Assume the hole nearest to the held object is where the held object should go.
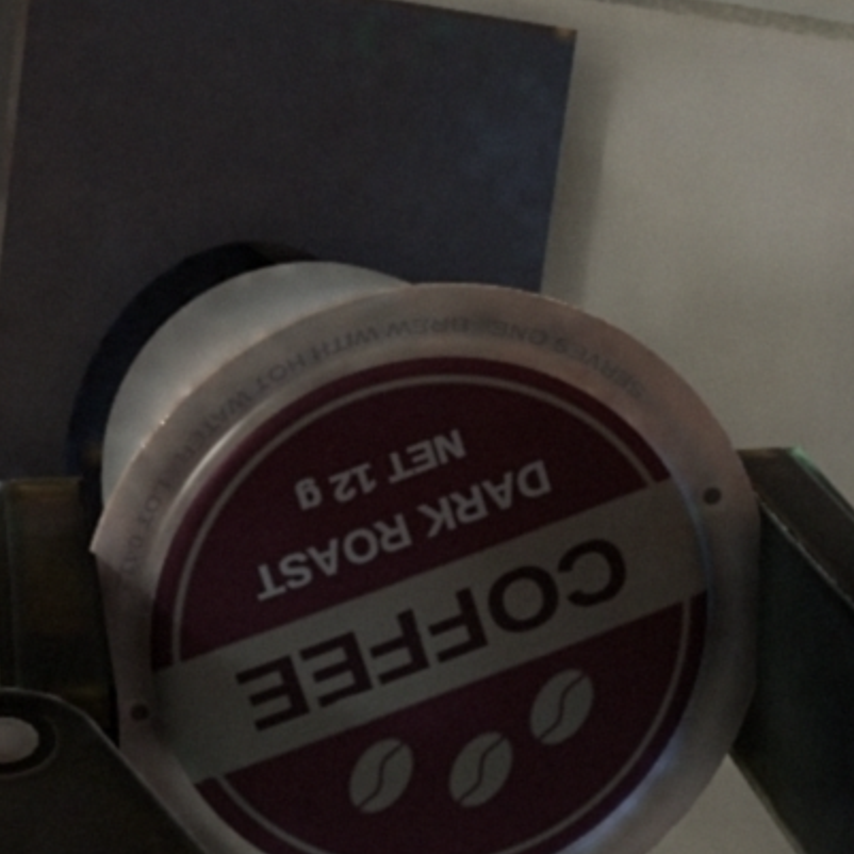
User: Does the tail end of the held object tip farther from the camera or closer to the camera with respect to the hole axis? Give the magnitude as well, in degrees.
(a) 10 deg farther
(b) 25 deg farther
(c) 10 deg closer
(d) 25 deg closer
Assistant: d
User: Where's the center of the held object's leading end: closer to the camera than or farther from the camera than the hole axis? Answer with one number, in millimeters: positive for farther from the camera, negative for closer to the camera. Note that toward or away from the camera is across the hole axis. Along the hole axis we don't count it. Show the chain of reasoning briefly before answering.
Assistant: Leading end at (301, 457), hole at (238, 448)
Gap along the axis ≈ 8.9 mm
Pushed straight in, it lands at (241, 439)
Its miss has a component of 0.2 px farther from the camera
Scale that way ≈ 8.07 px/mm
Offset = 0.2 / 8.07 = 0.0 mm
Final answer: 0.0
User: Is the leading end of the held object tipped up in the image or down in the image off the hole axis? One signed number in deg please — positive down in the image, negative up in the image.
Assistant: -12
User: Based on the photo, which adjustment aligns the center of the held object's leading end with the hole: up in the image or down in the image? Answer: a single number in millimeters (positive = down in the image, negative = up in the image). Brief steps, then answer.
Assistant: Leading end at (301, 457), hole at (238, 448)
Gap along the axis ≈ 8.9 mm
Pushed straight in, it lands at (241, 439)
Its miss has a component of 9.8 px up in the image
Scale that way ≈ 10.46 px/mm
Offset = 9.8 / 10.46 = 0.9 mm
Final answer: +0.9
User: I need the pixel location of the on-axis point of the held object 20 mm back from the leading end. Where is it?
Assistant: (349, 523)
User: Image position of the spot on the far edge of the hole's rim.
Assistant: (384, 493)
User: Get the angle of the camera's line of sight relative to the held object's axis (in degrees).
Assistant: 20
